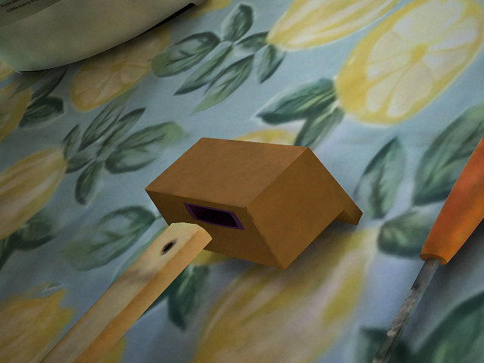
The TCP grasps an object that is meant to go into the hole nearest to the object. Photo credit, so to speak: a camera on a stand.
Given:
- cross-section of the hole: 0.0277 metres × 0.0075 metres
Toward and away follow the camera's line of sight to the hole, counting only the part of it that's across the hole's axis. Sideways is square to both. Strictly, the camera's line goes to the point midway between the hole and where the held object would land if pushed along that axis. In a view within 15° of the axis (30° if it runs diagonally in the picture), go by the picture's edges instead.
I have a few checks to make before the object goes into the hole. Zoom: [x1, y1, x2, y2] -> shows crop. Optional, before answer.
[30, 83, 310, 363]
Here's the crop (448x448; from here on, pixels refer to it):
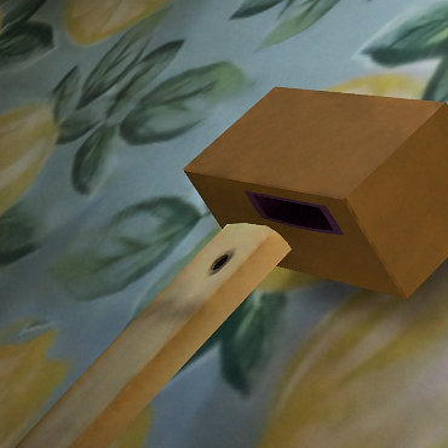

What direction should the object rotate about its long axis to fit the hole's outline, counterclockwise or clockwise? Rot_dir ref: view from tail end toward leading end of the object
Clockwise

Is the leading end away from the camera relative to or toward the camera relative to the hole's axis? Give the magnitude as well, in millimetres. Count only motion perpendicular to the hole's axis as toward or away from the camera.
Away, 1 mm

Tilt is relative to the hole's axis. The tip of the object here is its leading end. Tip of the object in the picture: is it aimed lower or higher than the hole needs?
higher

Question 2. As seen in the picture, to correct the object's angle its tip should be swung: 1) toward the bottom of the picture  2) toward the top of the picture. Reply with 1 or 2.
1

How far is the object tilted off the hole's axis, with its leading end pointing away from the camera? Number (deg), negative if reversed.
-4

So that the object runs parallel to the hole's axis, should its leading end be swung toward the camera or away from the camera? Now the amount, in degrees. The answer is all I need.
Away, 4 degrees
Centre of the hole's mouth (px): x=293, y=213
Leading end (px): x=263, y=231
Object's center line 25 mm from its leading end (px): x=189, y=310
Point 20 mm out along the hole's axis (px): x=232, y=270
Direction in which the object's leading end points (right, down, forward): [0.65, -0.68, 0.34]
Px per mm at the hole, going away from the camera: 1.6
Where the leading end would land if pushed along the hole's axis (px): x=287, y=209
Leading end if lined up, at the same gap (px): x=269, y=235
